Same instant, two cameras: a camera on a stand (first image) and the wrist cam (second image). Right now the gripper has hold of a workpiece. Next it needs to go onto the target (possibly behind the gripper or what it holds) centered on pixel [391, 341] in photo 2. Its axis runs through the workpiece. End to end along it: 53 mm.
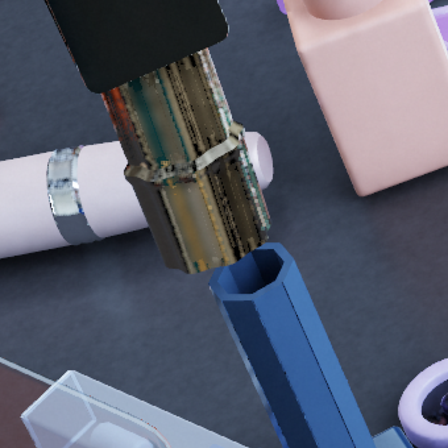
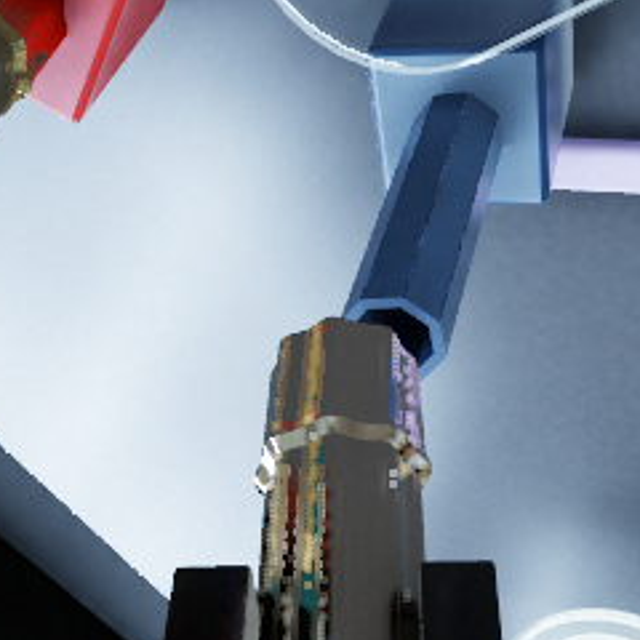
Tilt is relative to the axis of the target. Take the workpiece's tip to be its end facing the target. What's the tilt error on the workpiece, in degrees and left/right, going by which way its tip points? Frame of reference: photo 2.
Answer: 13° left
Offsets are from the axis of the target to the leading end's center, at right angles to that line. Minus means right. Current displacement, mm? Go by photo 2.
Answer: 4.1 mm
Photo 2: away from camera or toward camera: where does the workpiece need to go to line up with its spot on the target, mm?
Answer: away from camera, 1.5 mm
